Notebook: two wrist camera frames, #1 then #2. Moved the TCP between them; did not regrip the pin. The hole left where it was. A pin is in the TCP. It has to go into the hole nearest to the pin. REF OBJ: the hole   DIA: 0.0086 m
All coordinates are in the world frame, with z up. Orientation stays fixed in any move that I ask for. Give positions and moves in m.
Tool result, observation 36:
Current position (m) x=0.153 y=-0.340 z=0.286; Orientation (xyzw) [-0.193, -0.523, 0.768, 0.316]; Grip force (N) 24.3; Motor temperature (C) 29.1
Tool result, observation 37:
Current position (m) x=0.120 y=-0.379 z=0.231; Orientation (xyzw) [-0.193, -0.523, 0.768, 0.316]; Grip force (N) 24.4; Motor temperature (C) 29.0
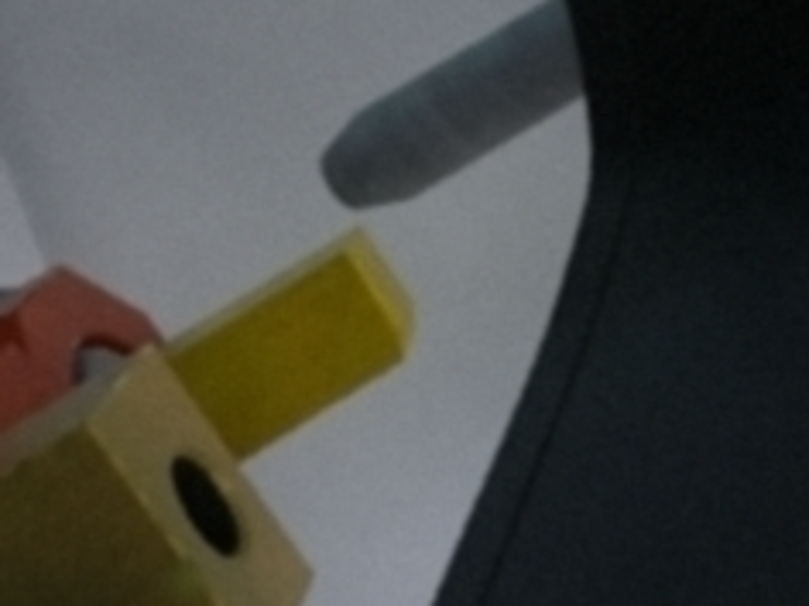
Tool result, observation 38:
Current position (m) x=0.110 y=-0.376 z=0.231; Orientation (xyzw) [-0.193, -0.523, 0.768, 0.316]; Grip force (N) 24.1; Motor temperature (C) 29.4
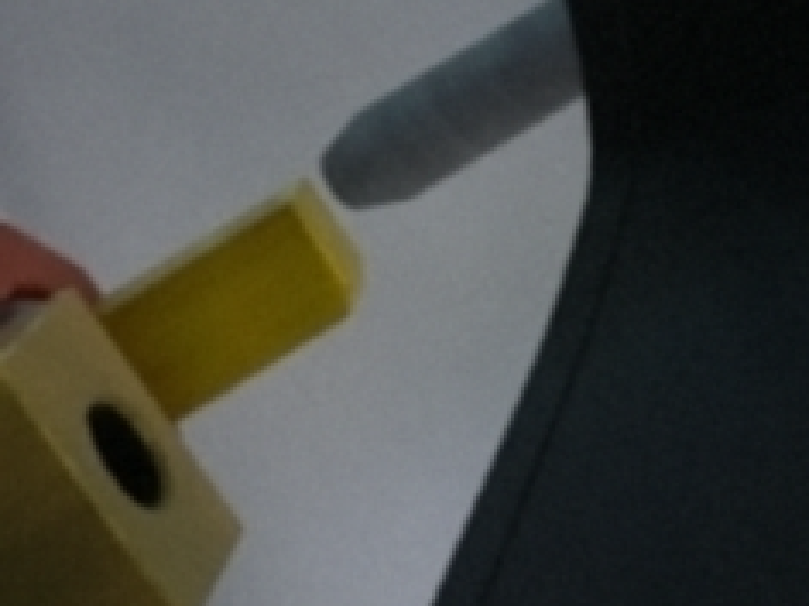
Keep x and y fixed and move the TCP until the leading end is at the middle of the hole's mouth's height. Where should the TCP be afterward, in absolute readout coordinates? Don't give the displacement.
x=0.110 y=-0.376 z=0.209
